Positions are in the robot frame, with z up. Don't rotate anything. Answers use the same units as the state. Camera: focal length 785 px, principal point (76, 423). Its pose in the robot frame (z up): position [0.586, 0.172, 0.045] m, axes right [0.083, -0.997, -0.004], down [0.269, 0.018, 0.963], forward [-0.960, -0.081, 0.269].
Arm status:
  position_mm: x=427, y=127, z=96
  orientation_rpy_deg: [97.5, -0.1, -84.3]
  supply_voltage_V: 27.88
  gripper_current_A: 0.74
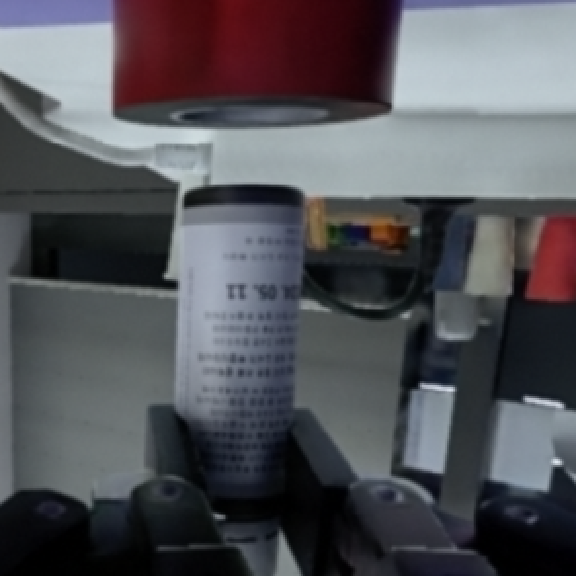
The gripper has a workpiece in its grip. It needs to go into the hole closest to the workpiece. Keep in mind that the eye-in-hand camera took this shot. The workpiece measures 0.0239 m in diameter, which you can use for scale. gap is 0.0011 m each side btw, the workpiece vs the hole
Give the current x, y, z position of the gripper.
x=427, y=127, z=96
